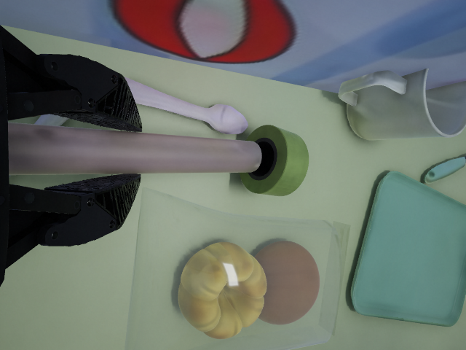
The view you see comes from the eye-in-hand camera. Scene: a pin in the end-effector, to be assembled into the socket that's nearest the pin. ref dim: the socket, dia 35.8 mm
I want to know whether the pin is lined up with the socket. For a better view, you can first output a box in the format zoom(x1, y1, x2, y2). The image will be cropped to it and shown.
zoom(160, 60, 300, 200)
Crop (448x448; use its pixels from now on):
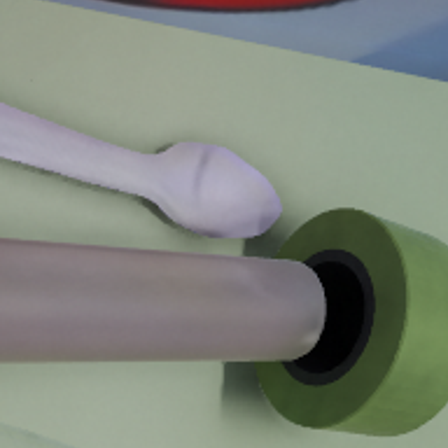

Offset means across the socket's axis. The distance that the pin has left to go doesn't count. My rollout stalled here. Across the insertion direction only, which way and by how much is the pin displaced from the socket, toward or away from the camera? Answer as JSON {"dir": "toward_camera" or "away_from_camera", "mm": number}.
{"dir": "away_from_camera", "mm": 2.8}

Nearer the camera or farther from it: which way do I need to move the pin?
Nearer the camera.

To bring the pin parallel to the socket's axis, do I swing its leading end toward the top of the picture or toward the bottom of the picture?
Down

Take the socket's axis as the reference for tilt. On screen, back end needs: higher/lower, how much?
Higher, 9°
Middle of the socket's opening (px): (321, 317)
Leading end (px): (295, 310)
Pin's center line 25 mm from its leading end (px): (228, 308)
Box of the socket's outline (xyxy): [282, 261, 364, 373]
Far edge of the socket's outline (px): (284, 308)
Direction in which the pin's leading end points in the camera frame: [0.81, -0.01, 0.59]
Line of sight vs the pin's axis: 50°
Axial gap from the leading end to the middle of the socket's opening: 8.4 mm
